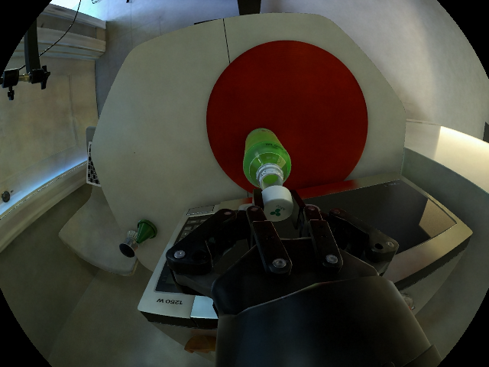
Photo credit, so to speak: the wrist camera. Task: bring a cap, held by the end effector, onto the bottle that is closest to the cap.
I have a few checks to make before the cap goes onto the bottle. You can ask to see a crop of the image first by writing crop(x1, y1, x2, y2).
crop(220, 150, 320, 250)
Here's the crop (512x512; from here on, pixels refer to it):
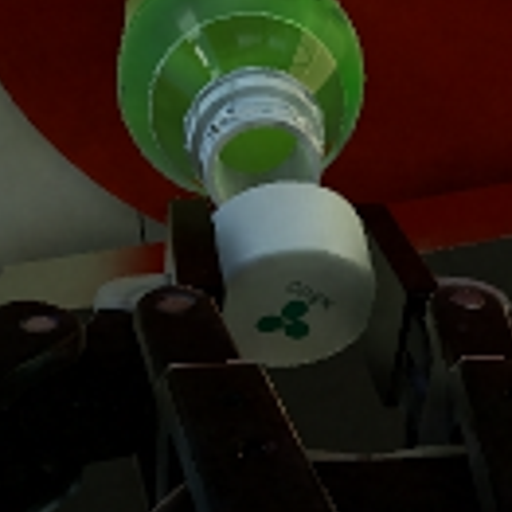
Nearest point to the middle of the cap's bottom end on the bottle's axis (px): (279, 242)
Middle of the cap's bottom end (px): (280, 242)
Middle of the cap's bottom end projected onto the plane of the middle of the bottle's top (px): (264, 172)
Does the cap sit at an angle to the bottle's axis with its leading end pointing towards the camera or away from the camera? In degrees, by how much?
Towards, 14°
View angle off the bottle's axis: 26°
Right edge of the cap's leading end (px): (362, 225)
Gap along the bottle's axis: 30 mm
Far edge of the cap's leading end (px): (294, 297)
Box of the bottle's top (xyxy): [205, 118, 321, 224]
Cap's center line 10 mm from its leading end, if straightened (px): (287, 270)
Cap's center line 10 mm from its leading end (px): (287, 282)
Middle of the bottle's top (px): (263, 173)
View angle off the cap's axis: 44°
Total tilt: 14°
